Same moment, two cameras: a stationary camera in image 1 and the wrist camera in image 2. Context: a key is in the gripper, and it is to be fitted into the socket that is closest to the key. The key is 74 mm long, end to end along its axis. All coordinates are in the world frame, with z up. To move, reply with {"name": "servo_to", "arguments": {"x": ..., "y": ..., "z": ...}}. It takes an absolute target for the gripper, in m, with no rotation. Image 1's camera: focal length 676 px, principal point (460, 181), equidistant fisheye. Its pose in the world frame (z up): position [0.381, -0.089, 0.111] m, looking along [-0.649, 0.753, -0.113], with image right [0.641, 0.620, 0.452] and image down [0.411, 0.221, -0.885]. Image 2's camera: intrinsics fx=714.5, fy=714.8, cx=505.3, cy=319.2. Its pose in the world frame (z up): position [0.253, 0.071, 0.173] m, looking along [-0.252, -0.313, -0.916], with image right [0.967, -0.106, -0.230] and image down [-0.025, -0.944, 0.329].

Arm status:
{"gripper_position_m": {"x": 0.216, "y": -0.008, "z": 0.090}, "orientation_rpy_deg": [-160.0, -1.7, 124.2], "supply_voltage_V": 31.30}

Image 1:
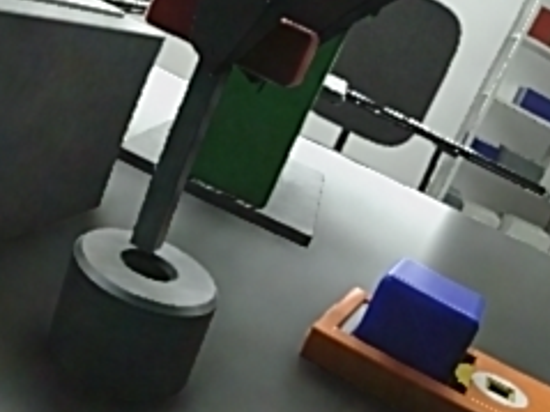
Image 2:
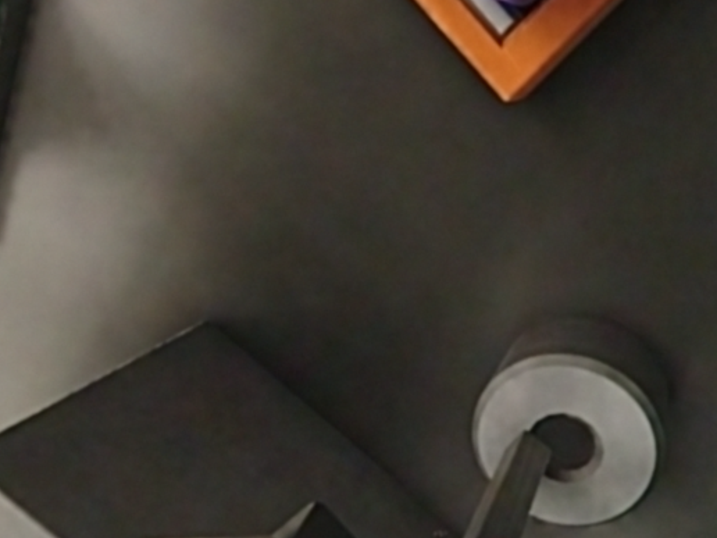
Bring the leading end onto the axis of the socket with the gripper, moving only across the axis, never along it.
{"name": "servo_to", "arguments": {"x": 0.224, "y": -0.009, "z": 0.090}}
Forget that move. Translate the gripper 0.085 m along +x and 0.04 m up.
{"name": "servo_to", "arguments": {"x": 0.301, "y": -0.008, "z": 0.130}}
